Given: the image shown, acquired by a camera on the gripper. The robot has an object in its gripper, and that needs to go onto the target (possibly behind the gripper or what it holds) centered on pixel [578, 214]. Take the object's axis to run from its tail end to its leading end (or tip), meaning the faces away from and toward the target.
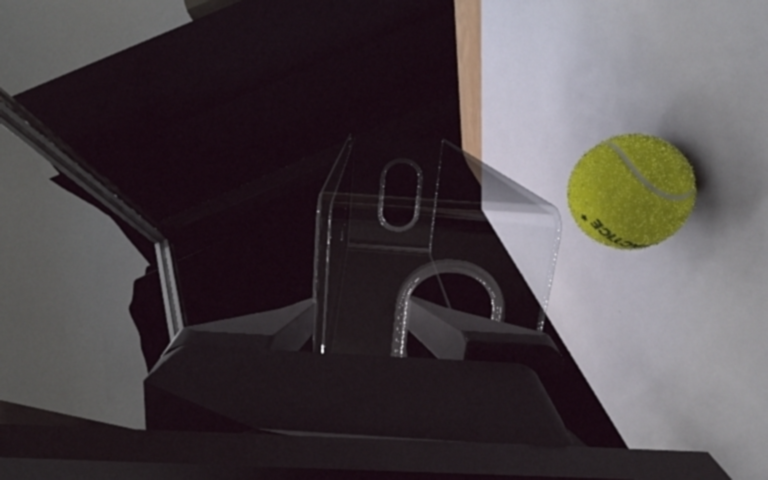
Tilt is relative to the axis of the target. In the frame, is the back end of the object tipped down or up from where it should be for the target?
up

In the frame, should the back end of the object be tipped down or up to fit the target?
down

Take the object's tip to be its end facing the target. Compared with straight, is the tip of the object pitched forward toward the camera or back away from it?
The tip is pitched back away from the camera.

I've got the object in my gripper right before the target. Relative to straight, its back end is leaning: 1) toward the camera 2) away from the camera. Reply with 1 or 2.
1

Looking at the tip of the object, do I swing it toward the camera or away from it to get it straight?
Toward

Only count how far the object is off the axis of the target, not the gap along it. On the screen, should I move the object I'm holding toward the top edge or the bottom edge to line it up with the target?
bottom

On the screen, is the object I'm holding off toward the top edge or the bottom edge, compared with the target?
top

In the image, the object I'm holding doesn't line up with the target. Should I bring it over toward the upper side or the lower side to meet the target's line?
lower
